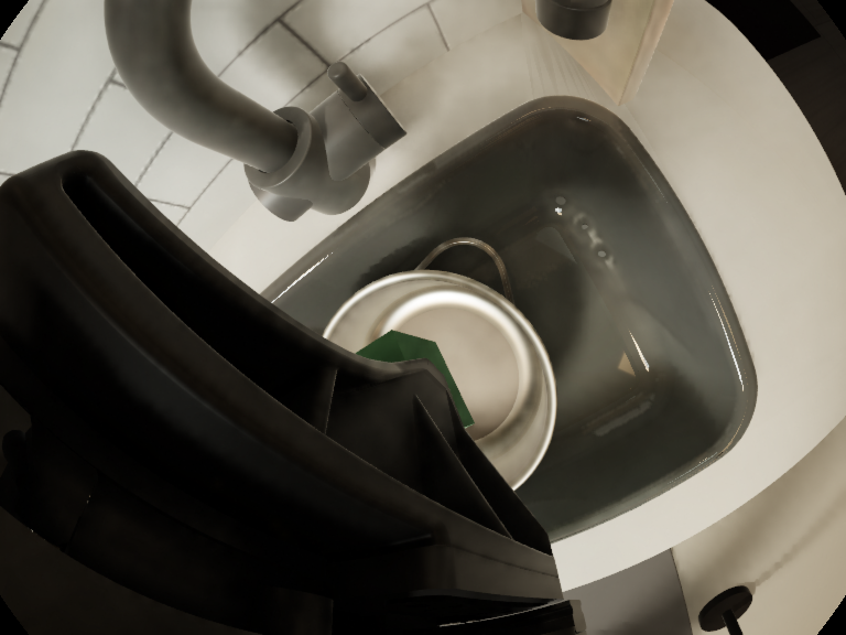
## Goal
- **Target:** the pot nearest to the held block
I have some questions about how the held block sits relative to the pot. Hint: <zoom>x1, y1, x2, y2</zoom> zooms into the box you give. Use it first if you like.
<zoom>160, 115, 680, 635</zoom>
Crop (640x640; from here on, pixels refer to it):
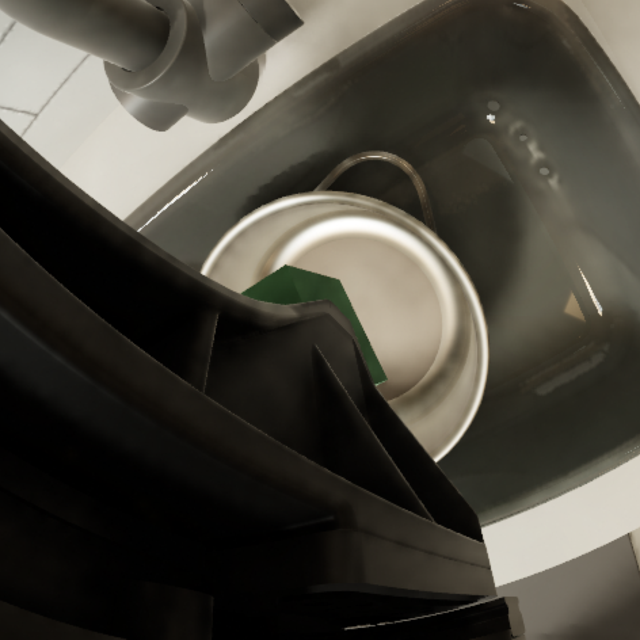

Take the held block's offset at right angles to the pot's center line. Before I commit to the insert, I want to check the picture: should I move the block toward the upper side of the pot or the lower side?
Move it toward the lower side in the picture.
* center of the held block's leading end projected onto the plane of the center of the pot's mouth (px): [338, 338]
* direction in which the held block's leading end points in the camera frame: [0.43, 0.17, 0.89]
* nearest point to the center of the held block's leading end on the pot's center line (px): [314, 364]

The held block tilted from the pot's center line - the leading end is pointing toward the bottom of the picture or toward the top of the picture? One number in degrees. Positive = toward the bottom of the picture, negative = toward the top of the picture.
13

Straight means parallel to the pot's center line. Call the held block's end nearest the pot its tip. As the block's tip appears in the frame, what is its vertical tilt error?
Tip tilted down
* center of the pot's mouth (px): [322, 356]
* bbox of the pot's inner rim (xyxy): [193, 199, 482, 485]

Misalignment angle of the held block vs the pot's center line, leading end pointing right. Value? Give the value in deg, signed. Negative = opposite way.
8

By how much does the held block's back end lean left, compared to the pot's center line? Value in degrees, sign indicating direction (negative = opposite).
8

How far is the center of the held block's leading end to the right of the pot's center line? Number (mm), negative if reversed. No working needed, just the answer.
6.1

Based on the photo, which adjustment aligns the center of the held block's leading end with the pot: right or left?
left
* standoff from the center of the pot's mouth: 9.0 mm
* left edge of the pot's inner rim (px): [192, 340]
